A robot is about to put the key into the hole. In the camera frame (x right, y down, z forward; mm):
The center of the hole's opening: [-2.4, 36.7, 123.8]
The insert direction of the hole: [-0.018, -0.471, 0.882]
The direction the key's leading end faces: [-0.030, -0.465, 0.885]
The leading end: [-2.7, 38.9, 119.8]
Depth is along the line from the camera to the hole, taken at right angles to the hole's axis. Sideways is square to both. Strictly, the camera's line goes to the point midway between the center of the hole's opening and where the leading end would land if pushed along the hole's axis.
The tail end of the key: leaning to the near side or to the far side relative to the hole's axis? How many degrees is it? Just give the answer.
Near side, 0.4°
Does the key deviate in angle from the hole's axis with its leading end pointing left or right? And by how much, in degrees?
Left, 0.7°
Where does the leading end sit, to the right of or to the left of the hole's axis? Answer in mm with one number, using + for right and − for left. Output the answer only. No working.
0
